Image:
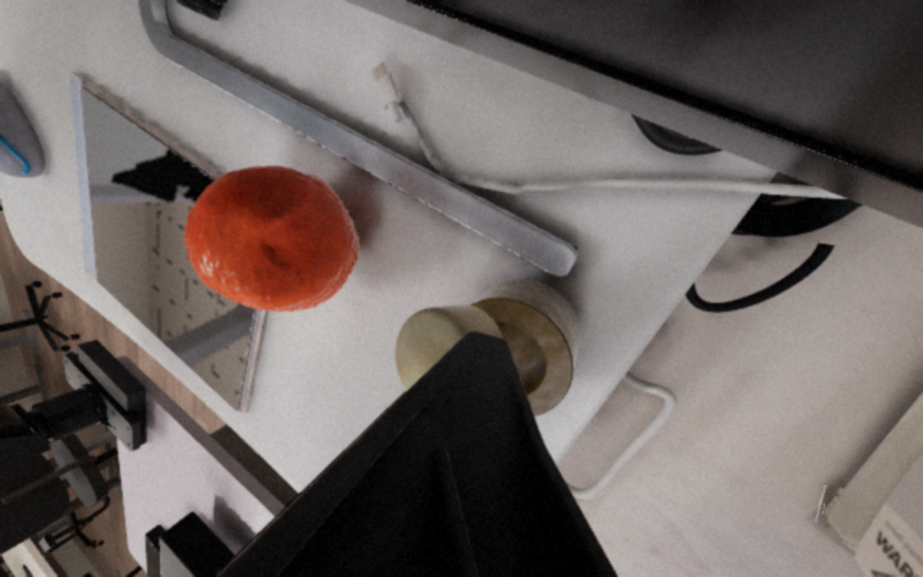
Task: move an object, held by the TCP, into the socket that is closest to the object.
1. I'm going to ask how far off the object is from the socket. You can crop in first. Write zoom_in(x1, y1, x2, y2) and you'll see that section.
zoom_in(370, 180, 640, 450)
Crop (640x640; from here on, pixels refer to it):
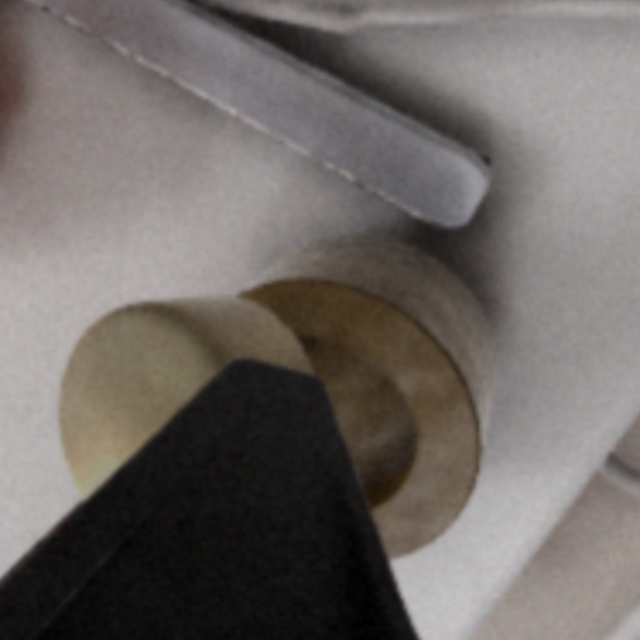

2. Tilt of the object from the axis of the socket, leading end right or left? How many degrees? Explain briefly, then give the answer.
Leading end at [223, 404]
10 mm back along its center line: [178, 419]
If it were straight, that would be at [191, 438]
The difference has a component of 14.7 px left
At about 7.44 px/mm, that's 14.7 / 7.44 = 2.0 mm
Its tail end leans asin(2.0 / 10) = 12° that way, so its leading end points right
=> 12 degrees right

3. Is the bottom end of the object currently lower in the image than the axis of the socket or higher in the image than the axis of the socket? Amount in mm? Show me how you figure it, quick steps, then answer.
Leading end at [223, 404], socket at [317, 428]
Gap along the axis ≈ 33.6 mm
Pushed straight in, it lands at [299, 322]
Its miss has a component of 101.5 px toward the top of the picture
Scale that way ≈ 5.2 px/mm
Offset = 101.5 / 5.2 = 19.5 mm
=> 19.5 mm higher

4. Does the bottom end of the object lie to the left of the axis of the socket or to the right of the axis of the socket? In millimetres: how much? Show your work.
Leading end at [223, 404], socket at [317, 428]
Gap along the axis ≈ 33.6 mm
Pushed straight in, it lands at [299, 322]
Its miss has a component of 22.3 px left
Scale that way ≈ 5.53 px/mm
Offset = 22.3 / 5.53 = 4.0 mm
=> 4.0 mm left

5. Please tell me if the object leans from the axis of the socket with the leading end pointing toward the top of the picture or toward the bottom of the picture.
down
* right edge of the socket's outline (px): [416, 448]
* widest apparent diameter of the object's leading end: 226 px
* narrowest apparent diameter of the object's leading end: 180 px
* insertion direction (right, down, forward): [0.40, -0.25, 0.88]
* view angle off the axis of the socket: 32 degrees
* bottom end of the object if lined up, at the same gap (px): [249, 536]
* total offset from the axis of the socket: 19.9 mm
